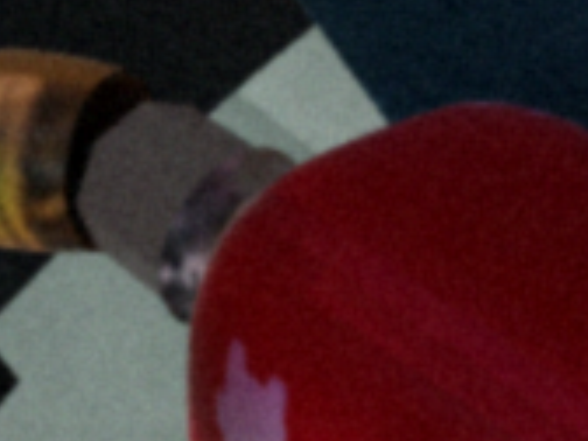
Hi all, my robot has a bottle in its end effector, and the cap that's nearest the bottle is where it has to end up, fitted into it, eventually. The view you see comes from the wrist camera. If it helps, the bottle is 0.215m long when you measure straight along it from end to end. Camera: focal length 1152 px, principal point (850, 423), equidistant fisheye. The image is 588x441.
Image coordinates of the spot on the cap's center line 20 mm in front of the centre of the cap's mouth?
(223, 177)

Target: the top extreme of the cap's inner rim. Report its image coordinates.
(129, 75)

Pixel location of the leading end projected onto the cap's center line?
(146, 166)

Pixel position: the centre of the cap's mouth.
(113, 161)

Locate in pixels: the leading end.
(142, 175)

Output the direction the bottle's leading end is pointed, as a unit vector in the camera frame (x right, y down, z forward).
[-0.85, -0.51, 0.13]

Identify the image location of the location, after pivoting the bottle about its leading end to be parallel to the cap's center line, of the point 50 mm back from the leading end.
(449, 224)

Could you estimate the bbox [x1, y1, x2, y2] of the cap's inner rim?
[65, 75, 155, 248]

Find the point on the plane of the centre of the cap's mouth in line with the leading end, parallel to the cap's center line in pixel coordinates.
(109, 170)

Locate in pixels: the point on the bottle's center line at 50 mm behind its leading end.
(369, 336)

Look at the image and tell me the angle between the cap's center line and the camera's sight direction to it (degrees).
58.3°

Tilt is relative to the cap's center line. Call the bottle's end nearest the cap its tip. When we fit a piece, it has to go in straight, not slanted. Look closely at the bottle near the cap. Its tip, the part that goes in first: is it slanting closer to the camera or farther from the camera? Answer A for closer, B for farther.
B

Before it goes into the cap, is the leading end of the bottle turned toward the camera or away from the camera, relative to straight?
away

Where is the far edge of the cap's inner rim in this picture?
(152, 167)

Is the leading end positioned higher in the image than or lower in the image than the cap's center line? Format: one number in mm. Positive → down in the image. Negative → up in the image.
1

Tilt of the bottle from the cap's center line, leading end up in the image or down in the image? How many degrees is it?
Up, 18.3°

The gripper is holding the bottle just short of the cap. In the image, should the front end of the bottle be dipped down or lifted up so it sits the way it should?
down

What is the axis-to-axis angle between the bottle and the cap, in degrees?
24.7°
